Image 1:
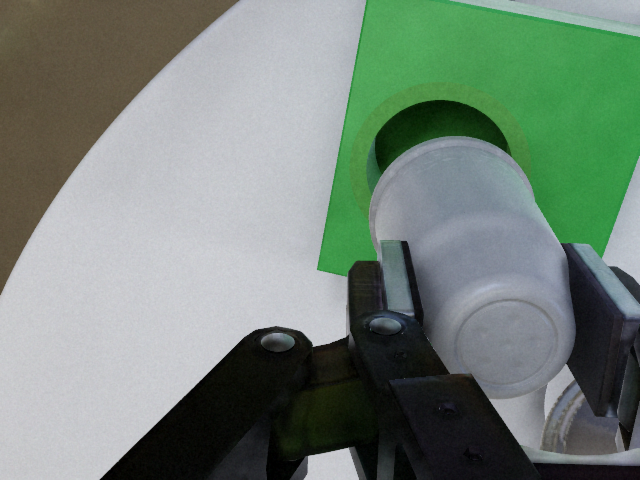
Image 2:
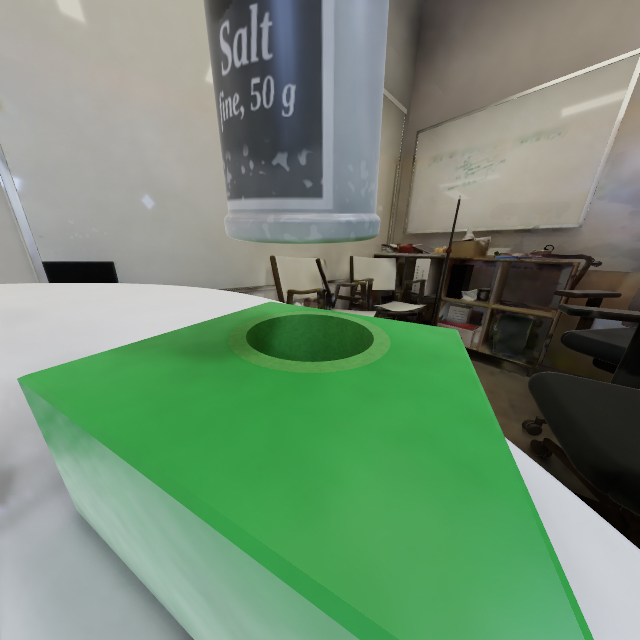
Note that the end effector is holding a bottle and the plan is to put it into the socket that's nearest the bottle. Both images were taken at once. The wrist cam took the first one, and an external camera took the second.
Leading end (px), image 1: [449, 214]
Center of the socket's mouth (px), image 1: [438, 171]
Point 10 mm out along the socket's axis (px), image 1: [437, 181]
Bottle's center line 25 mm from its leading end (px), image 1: [464, 249]
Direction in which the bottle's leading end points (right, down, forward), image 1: [0.01, -0.38, 0.92]
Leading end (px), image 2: [304, 235]
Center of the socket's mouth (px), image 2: [310, 331]
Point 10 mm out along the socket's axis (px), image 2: [311, 306]
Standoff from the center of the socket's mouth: 33.8 mm
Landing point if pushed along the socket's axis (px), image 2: [303, 334]
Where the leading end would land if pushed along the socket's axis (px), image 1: [450, 177]
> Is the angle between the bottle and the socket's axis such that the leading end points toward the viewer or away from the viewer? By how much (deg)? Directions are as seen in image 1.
0°
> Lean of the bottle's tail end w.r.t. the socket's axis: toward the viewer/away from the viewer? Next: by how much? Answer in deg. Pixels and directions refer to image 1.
0°
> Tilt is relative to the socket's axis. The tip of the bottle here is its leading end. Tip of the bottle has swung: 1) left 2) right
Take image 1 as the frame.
1
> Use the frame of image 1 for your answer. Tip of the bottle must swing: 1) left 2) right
2
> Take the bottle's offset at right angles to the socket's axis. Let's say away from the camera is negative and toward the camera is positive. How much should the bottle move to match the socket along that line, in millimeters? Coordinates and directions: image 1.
+1.7 mm
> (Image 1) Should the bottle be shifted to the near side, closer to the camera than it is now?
Yes
